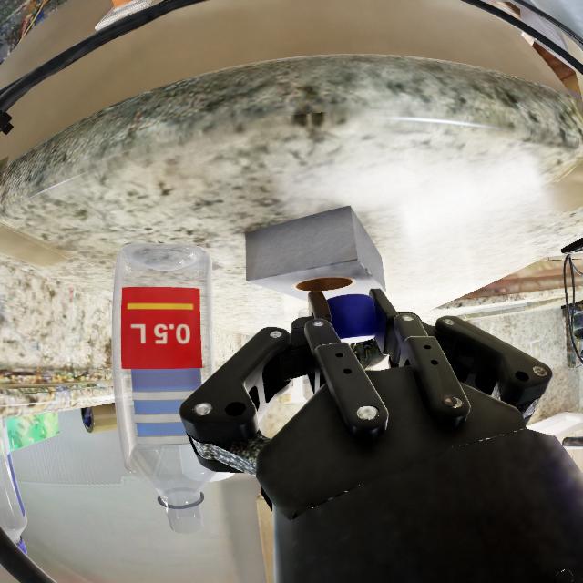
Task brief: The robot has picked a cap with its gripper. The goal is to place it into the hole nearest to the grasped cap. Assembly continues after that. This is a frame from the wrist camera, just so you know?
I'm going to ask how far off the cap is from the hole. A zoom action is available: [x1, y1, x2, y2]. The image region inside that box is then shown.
[250, 180, 440, 370]
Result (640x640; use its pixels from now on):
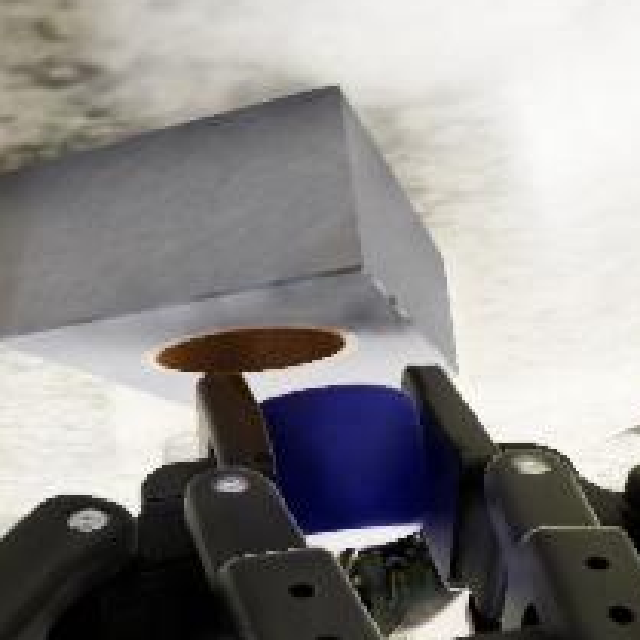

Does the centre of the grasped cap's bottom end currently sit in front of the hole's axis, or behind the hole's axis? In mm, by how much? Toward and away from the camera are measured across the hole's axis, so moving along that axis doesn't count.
Hard to tell from this view: probably between 6.0 mm in front and 4.0 mm behind. A closer look or another angle would help.

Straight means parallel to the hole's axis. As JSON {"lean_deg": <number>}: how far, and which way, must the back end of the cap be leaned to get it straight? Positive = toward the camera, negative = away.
{"lean_deg": -4.4}

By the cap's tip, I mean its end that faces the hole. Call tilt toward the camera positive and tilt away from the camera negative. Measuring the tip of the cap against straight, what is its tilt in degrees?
-4.4°
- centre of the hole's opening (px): (250, 353)
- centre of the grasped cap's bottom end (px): (326, 405)
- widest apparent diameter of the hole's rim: 190 px
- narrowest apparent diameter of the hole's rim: 43 px
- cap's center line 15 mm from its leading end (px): (335, 493)
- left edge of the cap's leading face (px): (238, 414)
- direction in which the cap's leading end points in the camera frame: [-0.06, -0.96, 0.29]

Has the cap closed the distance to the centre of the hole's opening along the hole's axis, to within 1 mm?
no
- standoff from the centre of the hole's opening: 10.4 mm
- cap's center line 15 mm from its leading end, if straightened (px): (334, 494)
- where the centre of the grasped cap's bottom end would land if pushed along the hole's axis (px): (320, 345)
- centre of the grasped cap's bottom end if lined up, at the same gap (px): (256, 413)
